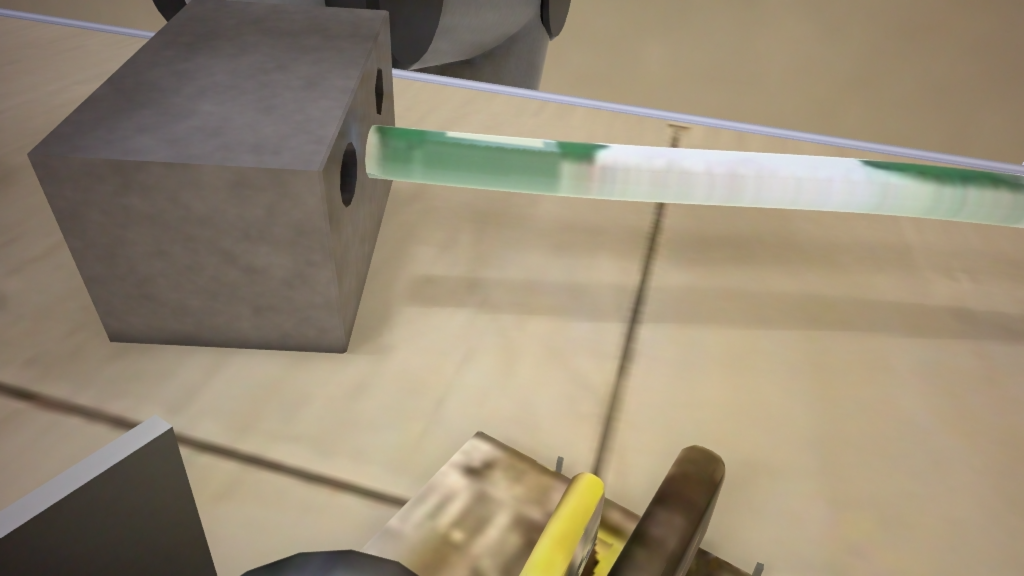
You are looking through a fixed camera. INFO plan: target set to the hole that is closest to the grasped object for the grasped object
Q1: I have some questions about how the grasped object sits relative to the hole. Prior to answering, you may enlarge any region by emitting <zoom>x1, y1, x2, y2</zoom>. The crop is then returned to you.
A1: <zoom>280, 0, 630, 350</zoom>
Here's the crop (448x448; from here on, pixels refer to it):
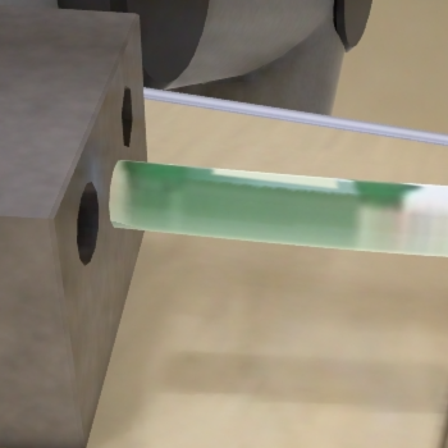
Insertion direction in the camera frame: [-1.00, -0.05, -0.03]
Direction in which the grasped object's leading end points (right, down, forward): [-1.00, -0.08, -0.03]
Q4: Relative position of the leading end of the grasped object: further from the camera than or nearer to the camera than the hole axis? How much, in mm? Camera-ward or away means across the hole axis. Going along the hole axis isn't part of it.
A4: Further, 3.6 mm
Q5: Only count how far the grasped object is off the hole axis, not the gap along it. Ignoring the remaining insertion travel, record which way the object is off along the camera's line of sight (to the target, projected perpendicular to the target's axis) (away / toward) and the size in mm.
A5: Away, 3.6 mm
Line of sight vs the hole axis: 78°
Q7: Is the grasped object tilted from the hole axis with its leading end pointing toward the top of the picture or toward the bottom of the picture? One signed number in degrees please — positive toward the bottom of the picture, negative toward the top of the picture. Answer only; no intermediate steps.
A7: -1
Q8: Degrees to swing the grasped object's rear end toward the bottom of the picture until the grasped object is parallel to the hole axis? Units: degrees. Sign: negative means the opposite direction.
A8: -1
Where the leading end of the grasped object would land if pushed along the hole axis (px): (94, 192)
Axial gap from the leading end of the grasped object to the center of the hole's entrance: 3.0 mm
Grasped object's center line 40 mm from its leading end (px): (408, 217)
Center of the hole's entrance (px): (88, 224)
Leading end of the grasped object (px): (116, 193)
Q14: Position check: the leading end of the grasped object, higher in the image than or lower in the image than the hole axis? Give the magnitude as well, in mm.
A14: Higher, 4.3 mm
